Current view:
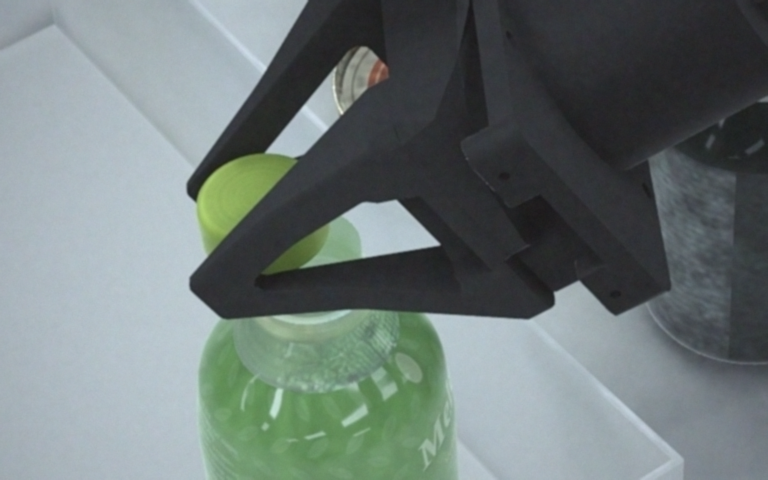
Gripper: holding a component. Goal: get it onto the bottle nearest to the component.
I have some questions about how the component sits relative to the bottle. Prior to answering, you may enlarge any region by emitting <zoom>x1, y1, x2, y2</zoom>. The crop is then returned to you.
<zoom>120, 90, 410, 380</zoom>
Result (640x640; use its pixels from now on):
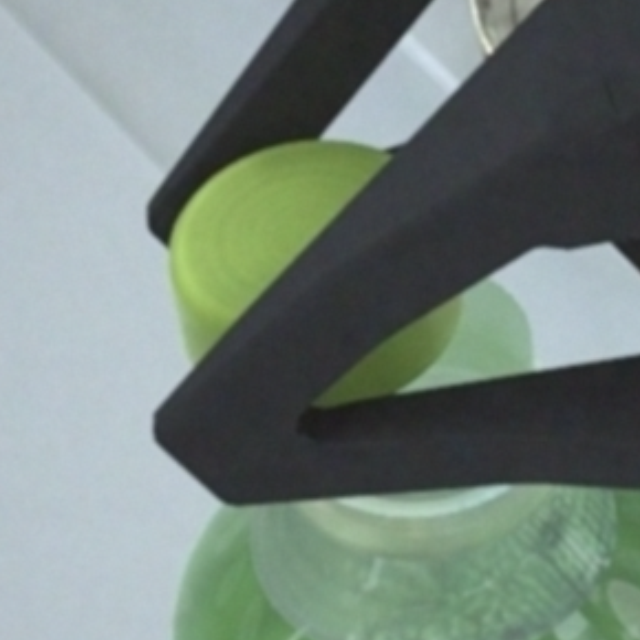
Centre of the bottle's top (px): (412, 348)
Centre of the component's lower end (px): (321, 310)
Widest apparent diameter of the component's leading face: 286 px
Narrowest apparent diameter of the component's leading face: 204 px
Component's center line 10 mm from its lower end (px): (307, 245)
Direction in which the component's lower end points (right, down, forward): [0.12, 0.68, 0.73]

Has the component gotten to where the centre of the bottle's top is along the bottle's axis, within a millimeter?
No
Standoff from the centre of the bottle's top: 7 mm
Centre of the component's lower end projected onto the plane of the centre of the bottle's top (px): (327, 356)

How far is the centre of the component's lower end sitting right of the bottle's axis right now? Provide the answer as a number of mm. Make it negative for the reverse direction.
-9
